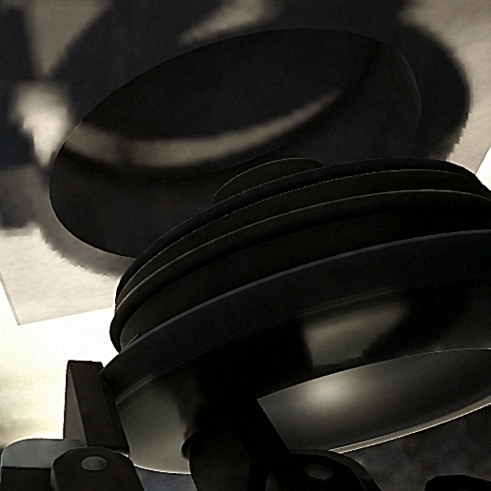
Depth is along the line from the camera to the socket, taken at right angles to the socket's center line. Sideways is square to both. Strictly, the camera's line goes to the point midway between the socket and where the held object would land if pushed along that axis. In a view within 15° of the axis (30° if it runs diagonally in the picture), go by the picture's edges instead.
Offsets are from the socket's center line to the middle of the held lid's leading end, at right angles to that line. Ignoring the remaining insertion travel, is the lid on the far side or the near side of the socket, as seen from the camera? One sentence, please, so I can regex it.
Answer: It is on the near side.
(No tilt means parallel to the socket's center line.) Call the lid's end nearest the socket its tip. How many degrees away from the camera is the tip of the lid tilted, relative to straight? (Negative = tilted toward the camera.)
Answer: -4°
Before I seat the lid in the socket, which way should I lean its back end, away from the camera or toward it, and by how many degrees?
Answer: Toward the camera, by 4 degrees.
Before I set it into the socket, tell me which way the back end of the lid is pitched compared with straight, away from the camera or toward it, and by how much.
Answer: Away from the camera by 4°
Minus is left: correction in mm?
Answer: -5 mm
